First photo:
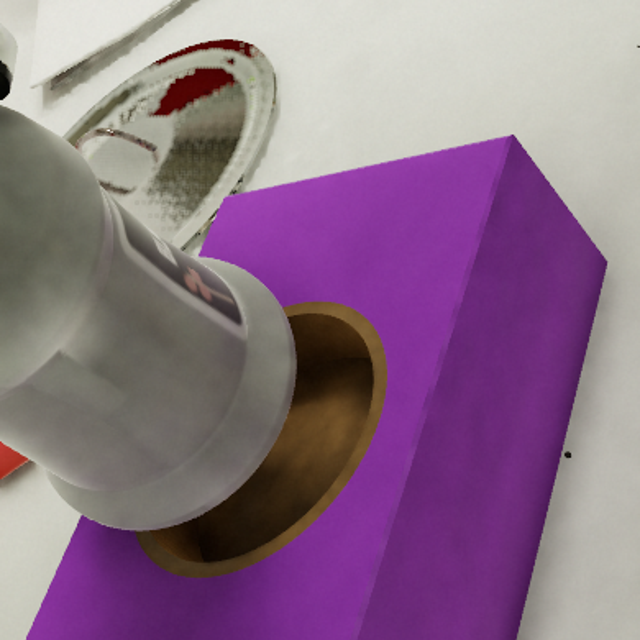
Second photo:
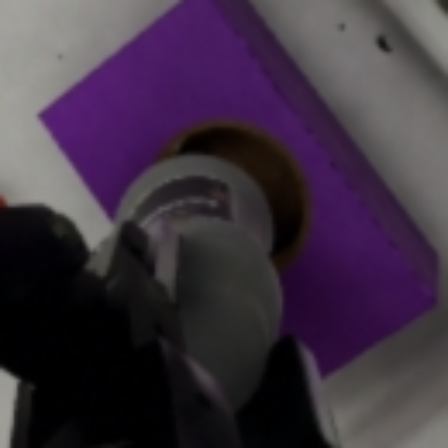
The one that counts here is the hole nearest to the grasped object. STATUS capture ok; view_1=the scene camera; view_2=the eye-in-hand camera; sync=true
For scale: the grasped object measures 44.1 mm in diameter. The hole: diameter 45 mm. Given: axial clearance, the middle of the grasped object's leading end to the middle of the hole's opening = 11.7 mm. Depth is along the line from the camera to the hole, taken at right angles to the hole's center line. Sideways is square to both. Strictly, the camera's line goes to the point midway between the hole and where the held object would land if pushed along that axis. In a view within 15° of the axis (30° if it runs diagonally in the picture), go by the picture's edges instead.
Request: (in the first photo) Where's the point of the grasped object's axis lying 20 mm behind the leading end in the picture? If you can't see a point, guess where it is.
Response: (91, 343)

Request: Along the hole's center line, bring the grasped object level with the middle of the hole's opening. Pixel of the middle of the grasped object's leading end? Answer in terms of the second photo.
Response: (205, 217)

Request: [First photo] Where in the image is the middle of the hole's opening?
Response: (254, 431)

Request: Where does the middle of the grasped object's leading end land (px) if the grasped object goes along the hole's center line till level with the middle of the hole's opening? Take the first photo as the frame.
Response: (219, 431)

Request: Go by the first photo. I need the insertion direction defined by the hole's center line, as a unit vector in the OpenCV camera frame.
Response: [0.48, 0.54, 0.69]

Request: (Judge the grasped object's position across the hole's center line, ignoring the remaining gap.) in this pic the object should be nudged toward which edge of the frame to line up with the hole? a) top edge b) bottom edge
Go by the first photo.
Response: a

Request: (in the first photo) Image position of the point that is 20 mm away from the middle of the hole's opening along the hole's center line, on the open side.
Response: (168, 362)

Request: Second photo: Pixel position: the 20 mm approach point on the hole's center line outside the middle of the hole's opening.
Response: (207, 227)

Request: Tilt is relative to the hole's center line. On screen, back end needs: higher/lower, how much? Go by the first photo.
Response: Higher, 3°

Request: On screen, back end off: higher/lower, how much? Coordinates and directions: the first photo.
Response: Lower, 3°

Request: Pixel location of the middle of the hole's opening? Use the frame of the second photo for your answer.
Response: (227, 204)

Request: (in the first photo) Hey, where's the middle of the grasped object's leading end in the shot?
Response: (170, 393)

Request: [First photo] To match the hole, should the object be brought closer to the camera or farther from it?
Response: Closer

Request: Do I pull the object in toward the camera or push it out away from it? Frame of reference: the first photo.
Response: Pull it in toward the camera, 7.2 mm.

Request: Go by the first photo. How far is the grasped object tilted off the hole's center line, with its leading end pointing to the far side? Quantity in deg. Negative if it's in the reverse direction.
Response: 17

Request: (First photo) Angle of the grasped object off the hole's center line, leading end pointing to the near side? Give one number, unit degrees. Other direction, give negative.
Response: -17

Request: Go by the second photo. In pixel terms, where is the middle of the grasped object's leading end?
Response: (193, 231)

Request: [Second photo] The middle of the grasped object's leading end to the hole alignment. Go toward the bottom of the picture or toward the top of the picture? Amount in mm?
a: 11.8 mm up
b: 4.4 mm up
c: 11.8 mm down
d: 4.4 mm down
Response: b

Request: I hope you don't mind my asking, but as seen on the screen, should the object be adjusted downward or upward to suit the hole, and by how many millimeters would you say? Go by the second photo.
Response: Upward, 4.4 mm
